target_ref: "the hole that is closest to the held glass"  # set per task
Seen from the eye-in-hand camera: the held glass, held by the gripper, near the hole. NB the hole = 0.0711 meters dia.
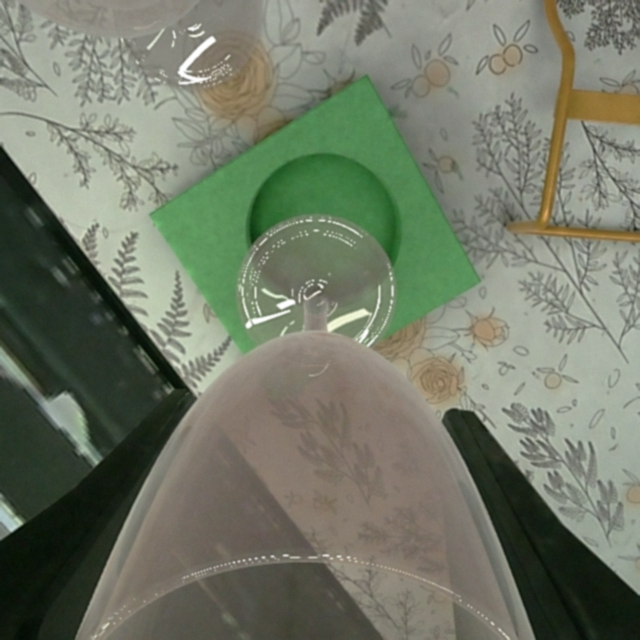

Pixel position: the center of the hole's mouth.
(323, 233)
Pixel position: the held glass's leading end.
(316, 294)
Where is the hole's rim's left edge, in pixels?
(245, 233)
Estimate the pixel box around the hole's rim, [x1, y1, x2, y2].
[245, 152, 402, 309]
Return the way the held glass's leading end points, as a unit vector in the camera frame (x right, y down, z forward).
[0.00, -0.27, 0.96]
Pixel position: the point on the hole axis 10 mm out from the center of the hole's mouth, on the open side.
(324, 235)
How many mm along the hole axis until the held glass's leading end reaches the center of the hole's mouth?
Can't tell exactly from nearly end-on: roughly 13 to 42 mm. A side view would settle it.
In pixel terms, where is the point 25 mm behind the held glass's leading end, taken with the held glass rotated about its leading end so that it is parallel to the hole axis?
(317, 307)
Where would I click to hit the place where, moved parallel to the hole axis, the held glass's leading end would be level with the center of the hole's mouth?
(316, 287)
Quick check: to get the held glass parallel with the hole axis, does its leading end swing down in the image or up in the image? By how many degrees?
1.4 deg down
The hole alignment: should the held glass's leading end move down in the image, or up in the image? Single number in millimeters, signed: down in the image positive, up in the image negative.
-25
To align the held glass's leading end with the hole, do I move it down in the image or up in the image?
Up
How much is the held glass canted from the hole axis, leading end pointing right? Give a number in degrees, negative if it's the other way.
+1.0
